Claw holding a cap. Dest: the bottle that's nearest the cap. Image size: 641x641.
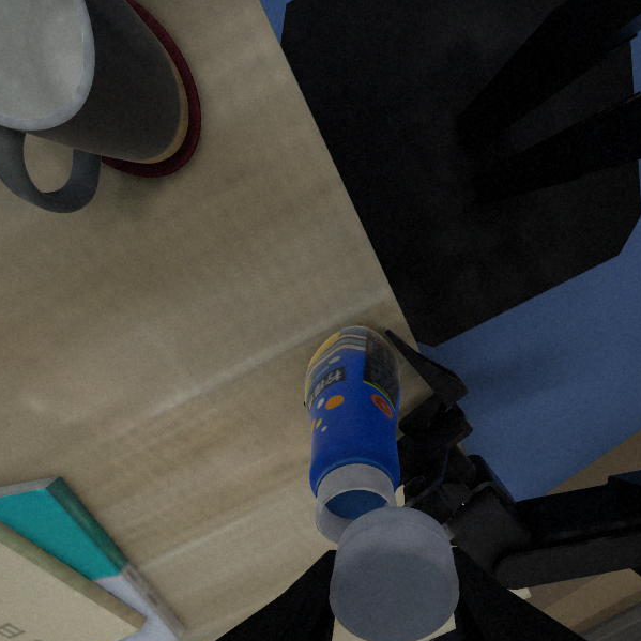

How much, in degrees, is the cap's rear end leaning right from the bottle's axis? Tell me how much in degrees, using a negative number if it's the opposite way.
-6

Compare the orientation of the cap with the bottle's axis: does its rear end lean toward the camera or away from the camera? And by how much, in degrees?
10° toward

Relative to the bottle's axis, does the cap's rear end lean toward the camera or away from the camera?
toward

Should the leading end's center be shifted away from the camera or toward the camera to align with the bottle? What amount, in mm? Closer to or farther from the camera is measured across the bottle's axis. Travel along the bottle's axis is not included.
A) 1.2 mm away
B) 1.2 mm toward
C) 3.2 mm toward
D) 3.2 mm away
D
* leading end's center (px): (394, 554)
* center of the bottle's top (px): (356, 518)
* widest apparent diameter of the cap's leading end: 114 px
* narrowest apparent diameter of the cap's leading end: 93 px
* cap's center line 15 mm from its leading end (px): (394, 586)
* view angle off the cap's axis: 40°
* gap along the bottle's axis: 24.2 mm
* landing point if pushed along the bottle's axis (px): (388, 508)
